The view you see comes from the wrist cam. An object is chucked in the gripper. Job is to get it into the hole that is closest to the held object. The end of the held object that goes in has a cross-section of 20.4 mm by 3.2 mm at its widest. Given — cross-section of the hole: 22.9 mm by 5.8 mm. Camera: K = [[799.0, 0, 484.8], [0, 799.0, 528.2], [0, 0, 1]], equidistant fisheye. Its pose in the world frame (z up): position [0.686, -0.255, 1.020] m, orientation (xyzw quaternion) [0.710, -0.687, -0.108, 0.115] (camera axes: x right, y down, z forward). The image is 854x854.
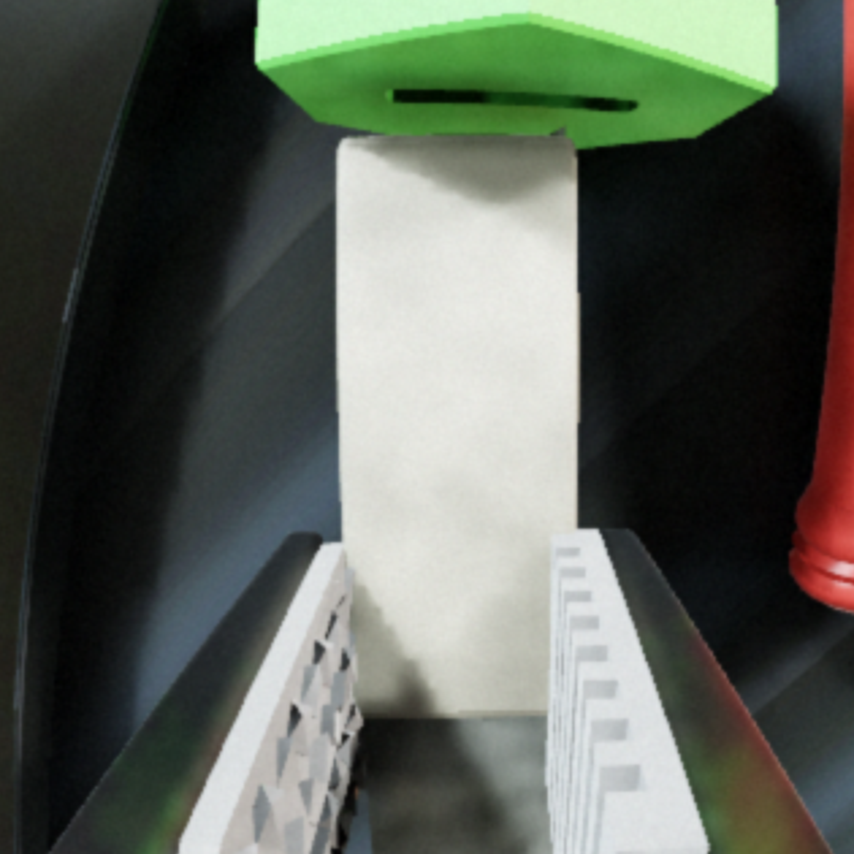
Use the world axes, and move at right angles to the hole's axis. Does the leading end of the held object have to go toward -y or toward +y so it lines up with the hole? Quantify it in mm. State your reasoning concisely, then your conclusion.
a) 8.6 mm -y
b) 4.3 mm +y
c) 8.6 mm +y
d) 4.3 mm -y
Move to the right ≈ 4.3 mm, along [0.00, -1.00, 0.00]
Move away from the viewer ≈ 6.4 mm, along [0.00, 0.00, -1.00]
y: 4.3 × -1.0 + 6.4 × 0.0 = -4.3 mm
So: d
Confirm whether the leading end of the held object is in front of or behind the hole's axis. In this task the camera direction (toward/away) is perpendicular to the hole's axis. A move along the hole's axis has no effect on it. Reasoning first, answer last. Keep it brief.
Leading end at x=461, y=122, hole at x=512, y=98
Gap along the axis ≈ 3.7 mm
Pushed straight in, it lands at x=462, y=80
Its miss has a component of 16.2 px toward the viewer
Scale that way ≈ 2.53 px/mm
Offset = 16.2 / 2.53 = 6.4 mm
So: in front
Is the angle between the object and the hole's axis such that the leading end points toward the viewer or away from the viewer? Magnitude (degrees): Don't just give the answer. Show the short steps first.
If it were straight, the object would be seen about 79° from end-on
It's seen about 72° from end-on
Its tail end leans 79 - 72 = 7° toward the viewer, so its leading end points away from the viewer
So: away, 7°
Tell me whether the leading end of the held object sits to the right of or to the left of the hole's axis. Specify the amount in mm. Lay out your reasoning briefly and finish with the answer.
Leading end at x=461, y=122, hole at x=512, y=98
Gap along the axis ≈ 3.7 mm
Pushed straight in, it lands at x=462, y=80
Its miss has a component of 50.0 px to the left
Scale that way ≈ 11.52 px/mm
Offset = 50.0 / 11.52 = 4.3 mm
So: left, 4.3 mm
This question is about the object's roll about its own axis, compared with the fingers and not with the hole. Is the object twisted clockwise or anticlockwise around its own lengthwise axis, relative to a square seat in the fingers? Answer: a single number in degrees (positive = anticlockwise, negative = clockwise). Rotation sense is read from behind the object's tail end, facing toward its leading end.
-2
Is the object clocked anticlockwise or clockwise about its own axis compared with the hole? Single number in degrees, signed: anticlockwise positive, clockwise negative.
-2
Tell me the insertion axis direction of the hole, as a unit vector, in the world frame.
[1.00, 0.00, 0.00]
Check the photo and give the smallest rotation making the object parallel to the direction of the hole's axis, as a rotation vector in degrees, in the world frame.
[0, -7, -1]
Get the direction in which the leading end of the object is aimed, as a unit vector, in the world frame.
[0.99, 0.01, -0.12]
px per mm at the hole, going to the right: 11.0
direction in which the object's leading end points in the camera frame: [0.02, -0.98, -0.19]
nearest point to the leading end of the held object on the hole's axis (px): x=510, y=137
